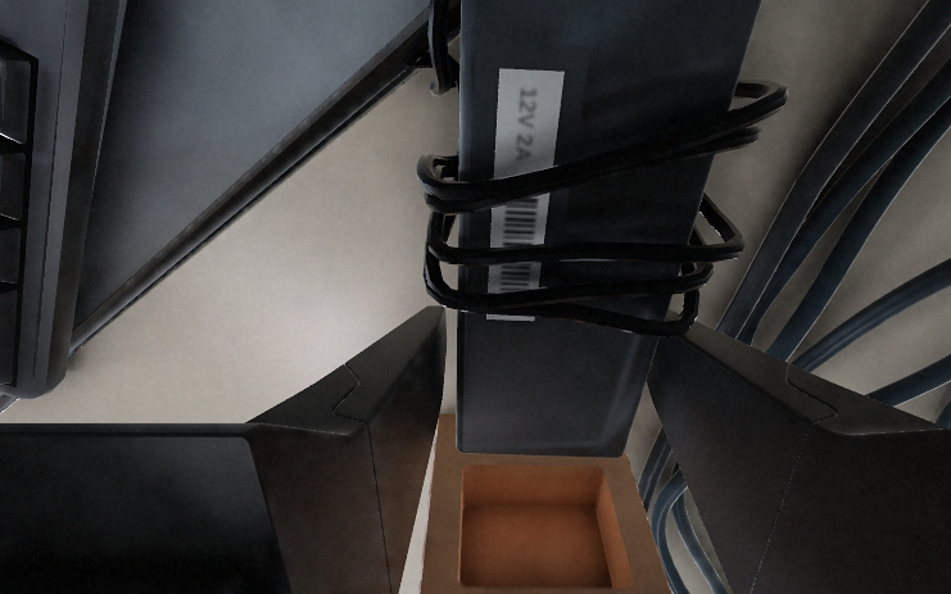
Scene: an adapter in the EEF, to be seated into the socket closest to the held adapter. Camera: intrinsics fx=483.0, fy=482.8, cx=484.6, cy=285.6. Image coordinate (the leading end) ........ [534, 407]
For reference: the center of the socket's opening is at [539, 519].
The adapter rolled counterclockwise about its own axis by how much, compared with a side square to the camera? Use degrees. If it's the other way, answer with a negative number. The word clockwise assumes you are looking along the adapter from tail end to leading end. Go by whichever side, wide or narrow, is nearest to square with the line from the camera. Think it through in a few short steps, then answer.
Across its leading end, its midline runs from [459, 404] to [610, 410]
Square to the camera, that would run from [460, 394] to [611, 420]
So it's rolled about 10° counterclockwise
Answer: 10
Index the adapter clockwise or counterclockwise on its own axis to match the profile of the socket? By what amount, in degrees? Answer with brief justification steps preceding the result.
Across its leading end, its midline runs from [459, 404] to [610, 410]
Matched to the socket, that would run from [458, 405] to [610, 409]
So it's rolled about 1° clockwise
Answer: Counterclockwise, 1°
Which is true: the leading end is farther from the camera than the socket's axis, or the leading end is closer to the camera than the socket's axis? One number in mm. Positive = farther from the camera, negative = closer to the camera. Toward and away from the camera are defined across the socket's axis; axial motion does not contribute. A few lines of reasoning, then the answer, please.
Leading end at [534, 407], socket at [539, 519]
Gap along the axis ≈ 27.4 mm
Pushed straight in, it lands at [527, 481]
Its miss has a component of 34.9 px farther from the camera
Scale that way ≈ 3.34 px/mm
Offset = 34.9 / 3.34 = 10.4 mm
Answer: 10.4
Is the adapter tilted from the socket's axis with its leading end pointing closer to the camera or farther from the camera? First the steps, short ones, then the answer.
If it were straight, the adapter would be seen about 46° from end-on
It's seen about 44° from end-on
Its tail end leans 46 - 44 = 2° closer to the camera, so its leading end points farther from the camera
Answer: Farther
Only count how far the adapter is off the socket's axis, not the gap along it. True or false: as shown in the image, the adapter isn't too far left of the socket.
False
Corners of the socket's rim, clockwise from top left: [462, 464], [603, 466], [635, 588], [457, 586]
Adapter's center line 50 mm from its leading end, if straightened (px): [554, 214]
